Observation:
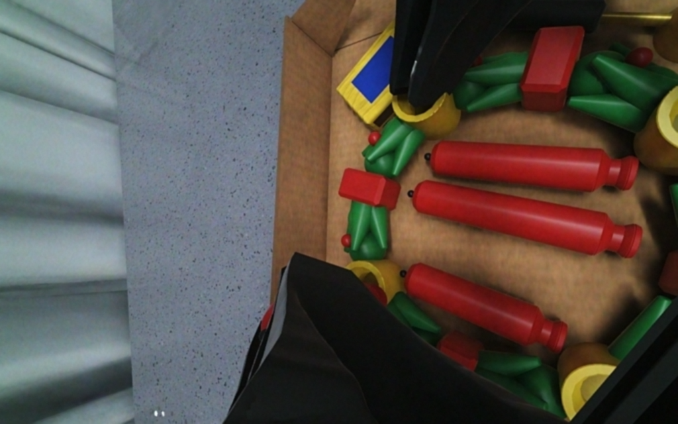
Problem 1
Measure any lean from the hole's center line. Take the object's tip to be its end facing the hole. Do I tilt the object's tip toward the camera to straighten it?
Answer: No.

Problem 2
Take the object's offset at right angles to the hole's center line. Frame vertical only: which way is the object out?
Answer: Toward the bottom

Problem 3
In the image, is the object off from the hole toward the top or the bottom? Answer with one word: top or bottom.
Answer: bottom

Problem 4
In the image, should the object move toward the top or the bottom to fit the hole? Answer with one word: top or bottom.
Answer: top

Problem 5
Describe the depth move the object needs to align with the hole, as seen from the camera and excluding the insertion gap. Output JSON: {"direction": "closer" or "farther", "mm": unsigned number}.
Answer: {"direction": "farther", "mm": 10.7}

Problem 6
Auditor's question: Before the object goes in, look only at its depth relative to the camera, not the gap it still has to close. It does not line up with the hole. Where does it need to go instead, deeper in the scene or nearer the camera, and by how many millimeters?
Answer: Deeper in the scene, 10.7 mm

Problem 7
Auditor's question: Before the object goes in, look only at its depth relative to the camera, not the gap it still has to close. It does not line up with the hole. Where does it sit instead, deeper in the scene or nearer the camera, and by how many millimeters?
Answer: Nearer the camera, 10.7 mm
